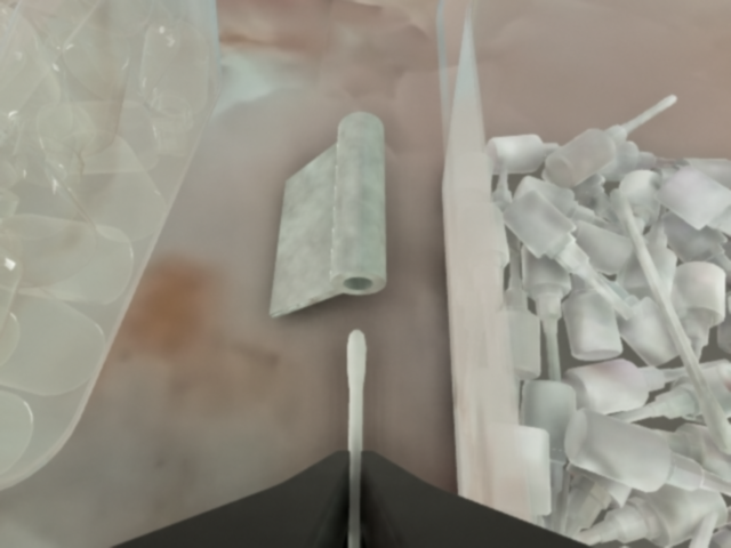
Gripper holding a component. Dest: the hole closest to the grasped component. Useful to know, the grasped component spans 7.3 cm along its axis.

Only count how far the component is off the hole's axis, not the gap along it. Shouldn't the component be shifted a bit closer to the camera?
Yes

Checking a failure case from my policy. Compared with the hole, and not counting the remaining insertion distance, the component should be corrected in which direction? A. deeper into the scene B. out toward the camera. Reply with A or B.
B

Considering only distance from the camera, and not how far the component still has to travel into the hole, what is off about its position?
It is too far from the camera

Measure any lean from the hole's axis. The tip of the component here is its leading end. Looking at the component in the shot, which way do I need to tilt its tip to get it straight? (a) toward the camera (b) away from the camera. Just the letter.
b

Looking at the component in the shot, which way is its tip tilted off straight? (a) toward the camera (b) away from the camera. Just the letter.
a

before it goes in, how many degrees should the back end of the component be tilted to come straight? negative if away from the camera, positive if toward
+8°
